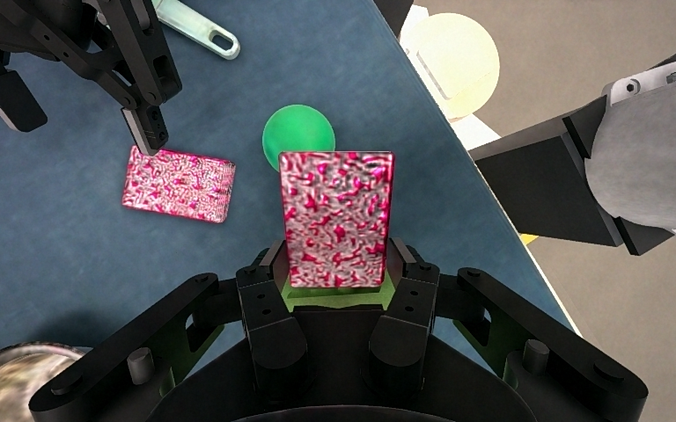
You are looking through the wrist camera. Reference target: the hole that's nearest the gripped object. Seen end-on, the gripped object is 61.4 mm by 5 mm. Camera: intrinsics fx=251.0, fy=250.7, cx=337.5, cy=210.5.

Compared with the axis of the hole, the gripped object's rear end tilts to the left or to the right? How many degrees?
1° right
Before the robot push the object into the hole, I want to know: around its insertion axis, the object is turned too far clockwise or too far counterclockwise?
Too far clockwise
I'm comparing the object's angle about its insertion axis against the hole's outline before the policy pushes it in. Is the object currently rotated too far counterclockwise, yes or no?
No.
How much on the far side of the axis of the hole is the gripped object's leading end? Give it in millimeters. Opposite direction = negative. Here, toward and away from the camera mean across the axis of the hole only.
2.2
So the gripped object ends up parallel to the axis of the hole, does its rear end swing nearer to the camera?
Yes
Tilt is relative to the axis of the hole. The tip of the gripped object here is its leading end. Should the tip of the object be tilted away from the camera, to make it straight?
Yes
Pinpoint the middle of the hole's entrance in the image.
(335, 291)
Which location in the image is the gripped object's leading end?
(338, 286)
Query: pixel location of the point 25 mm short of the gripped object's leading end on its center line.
(337, 254)
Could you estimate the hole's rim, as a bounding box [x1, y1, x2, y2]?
[286, 285, 381, 298]
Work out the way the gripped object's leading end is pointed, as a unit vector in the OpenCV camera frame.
[0.00, 0.91, 0.42]
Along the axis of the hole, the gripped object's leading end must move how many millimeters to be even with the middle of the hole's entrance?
2.5 mm
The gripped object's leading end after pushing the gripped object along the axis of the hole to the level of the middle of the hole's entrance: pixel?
(338, 289)
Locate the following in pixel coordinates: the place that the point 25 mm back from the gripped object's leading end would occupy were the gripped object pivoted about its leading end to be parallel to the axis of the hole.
(337, 256)
